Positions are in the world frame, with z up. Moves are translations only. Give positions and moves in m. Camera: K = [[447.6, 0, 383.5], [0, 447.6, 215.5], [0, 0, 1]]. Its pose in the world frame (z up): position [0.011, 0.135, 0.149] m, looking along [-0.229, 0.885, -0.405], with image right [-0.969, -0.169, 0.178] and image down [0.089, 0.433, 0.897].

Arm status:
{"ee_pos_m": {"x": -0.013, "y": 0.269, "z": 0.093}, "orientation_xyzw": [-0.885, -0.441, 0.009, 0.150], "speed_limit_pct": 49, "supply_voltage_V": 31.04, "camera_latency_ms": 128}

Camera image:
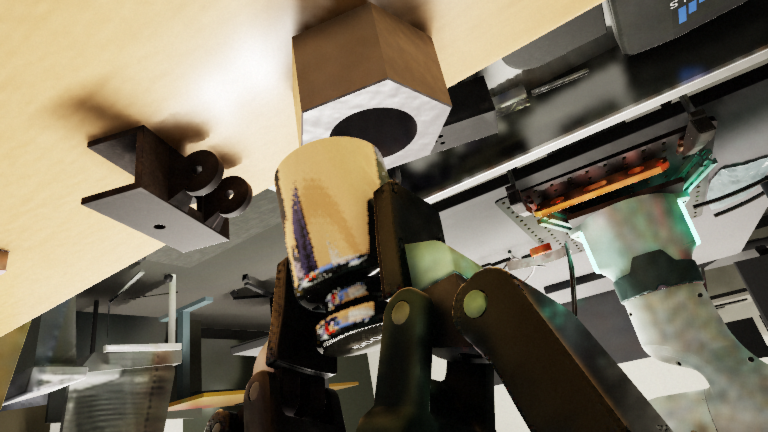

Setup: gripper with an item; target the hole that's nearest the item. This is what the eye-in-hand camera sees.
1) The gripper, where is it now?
{"x": -0.013, "y": 0.269, "z": 0.093}
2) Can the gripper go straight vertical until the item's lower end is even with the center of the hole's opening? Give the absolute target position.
{"x": -0.013, "y": 0.269, "z": 0.063}
